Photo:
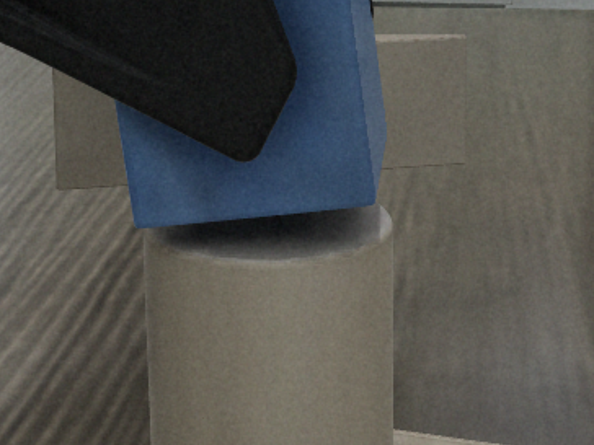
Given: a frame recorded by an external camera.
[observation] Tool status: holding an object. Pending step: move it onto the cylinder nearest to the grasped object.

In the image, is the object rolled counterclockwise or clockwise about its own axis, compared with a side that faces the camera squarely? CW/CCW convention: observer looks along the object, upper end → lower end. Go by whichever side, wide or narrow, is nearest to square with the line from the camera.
Clockwise
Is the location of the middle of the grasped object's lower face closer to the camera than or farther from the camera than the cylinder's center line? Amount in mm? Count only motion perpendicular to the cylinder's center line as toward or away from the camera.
1 mm farther
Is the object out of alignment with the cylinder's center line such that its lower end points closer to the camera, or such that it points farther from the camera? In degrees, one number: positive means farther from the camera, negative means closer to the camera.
-2
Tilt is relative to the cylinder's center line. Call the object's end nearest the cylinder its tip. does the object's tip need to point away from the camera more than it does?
yes
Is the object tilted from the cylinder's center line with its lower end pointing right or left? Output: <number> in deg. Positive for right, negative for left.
7
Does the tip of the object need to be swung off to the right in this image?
No.
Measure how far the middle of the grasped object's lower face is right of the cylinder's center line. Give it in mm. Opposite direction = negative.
0
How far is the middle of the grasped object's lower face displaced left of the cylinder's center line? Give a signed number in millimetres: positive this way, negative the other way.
0
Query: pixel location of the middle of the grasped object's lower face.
x=269, y=180
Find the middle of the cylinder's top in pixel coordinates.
x=268, y=215
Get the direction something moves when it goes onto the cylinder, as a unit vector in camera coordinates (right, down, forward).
[0.01, 0.98, 0.19]
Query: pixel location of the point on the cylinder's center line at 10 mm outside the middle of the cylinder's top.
x=267, y=134
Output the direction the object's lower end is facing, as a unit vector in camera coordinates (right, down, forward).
[0.13, 0.98, 0.15]
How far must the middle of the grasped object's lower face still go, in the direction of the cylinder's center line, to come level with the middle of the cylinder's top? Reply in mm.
4 mm
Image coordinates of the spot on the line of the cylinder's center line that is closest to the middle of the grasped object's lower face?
x=268, y=182
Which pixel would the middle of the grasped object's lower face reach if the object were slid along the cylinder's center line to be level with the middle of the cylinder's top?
x=269, y=213
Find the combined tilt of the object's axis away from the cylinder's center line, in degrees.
7
